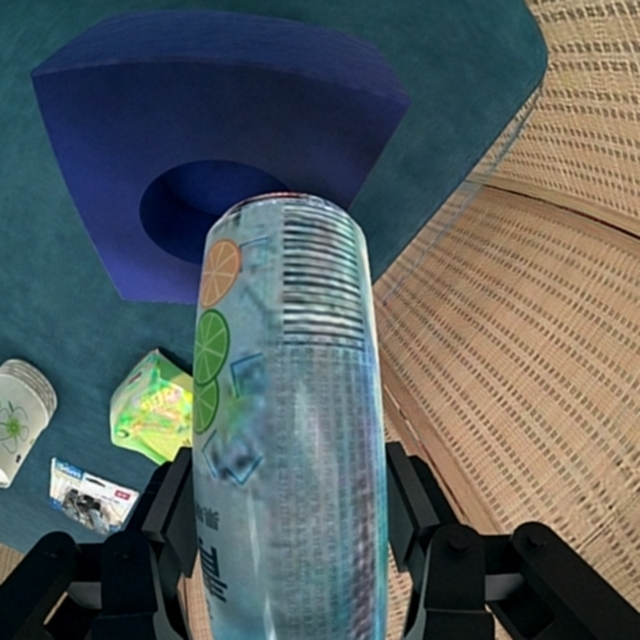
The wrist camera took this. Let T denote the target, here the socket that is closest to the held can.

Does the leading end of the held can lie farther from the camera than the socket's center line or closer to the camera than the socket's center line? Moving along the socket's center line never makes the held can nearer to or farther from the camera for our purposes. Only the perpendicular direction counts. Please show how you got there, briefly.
Leading end at [285, 237], socket at [219, 224]
Gap along the axis ≈ 3.0 mm
Pushed straight in, it lands at [285, 231]
Its miss has a component of 3.1 px farther from the camera
Scale that way ≈ 1.76 px/mm
Offset = 3.1 / 1.76 = 1.8 mm
Final answer: farther
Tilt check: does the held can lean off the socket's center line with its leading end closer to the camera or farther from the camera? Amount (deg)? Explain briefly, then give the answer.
Leading end at [285, 237]
50 mm back along its center line: [286, 380]
If it were straight, that would be at [288, 378]
The difference has a component of 2.5 px farther from the camera
At about 0.8 px/mm, that's 2.5 / 0.8 = 3.1 mm
Its rear end leans asin(3.1 / 50) = 4° that way, so its leading end points closer to the camera
Final answer: 4° closer
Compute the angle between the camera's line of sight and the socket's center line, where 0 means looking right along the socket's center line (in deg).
51
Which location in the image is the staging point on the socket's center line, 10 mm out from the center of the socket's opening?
[216, 247]
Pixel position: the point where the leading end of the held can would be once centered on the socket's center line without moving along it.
[218, 231]
